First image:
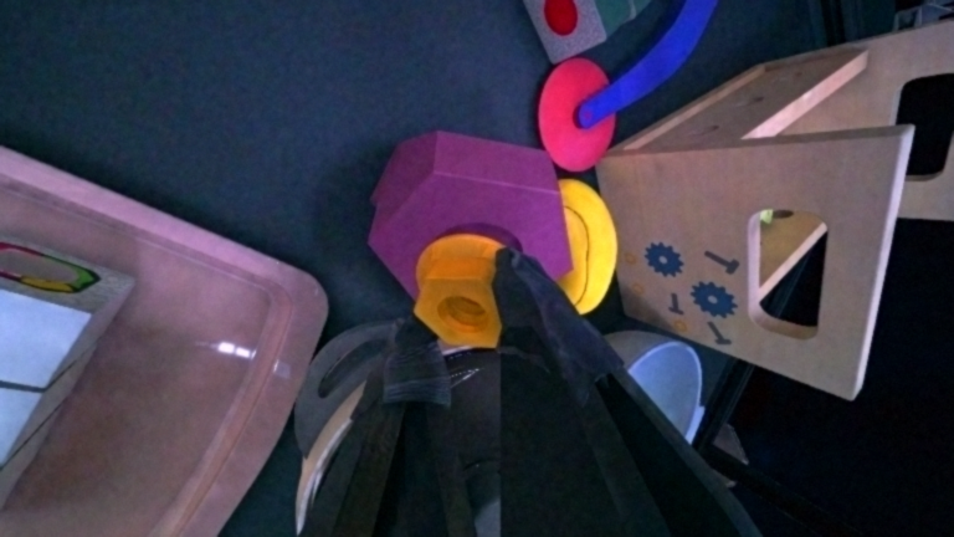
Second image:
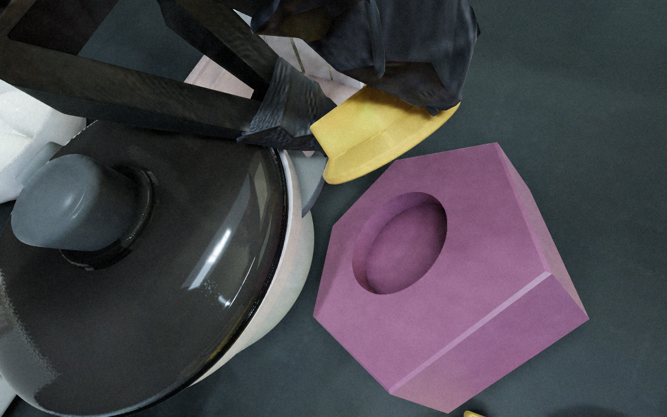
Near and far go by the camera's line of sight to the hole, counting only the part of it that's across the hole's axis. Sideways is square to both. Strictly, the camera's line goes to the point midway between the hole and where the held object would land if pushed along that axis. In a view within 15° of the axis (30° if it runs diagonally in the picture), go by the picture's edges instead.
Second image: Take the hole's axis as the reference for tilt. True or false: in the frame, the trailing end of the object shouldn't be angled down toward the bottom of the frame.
False

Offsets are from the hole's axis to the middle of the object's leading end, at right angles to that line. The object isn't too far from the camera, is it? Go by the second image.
No, it isn't.

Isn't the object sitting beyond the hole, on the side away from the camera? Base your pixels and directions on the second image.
No

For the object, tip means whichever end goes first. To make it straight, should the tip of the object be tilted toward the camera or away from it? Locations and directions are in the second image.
The tip should be tilted 10° away from the camera.

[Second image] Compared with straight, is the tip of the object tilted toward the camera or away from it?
The tip is tilted 10° toward the camera.

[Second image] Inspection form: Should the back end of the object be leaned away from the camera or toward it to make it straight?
The back end should be leaned 10° toward the camera.

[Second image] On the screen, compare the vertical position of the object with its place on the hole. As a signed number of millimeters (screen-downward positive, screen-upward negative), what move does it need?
+18 mm
